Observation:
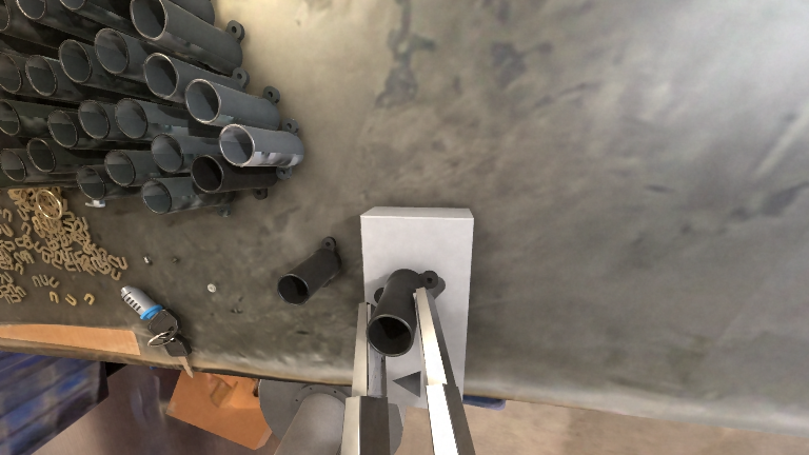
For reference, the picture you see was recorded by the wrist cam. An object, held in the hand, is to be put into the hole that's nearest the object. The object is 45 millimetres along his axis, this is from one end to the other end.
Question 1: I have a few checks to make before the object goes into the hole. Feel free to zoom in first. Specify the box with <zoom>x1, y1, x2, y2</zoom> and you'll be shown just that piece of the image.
<zoom>330, 220, 490, 380</zoom>
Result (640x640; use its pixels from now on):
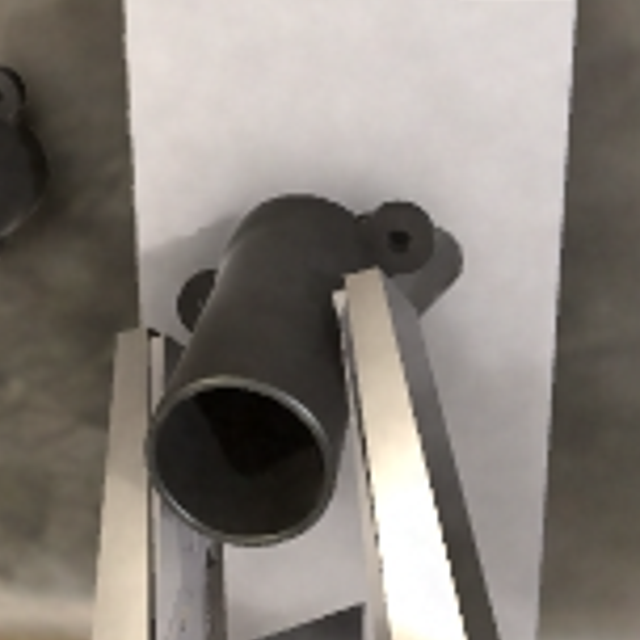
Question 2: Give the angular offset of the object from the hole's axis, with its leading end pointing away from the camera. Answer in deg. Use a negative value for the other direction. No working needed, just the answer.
0
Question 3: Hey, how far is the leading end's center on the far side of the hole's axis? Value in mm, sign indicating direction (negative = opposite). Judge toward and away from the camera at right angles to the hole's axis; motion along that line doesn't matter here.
-4.0
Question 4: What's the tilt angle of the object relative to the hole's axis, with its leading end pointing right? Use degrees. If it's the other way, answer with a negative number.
0
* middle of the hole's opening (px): (323, 296)
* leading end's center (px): (304, 267)
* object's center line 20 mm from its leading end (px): (280, 339)
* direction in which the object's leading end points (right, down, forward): [0.17, -0.25, 0.95]
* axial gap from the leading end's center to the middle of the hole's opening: 0.5 mm
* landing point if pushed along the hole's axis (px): (305, 265)
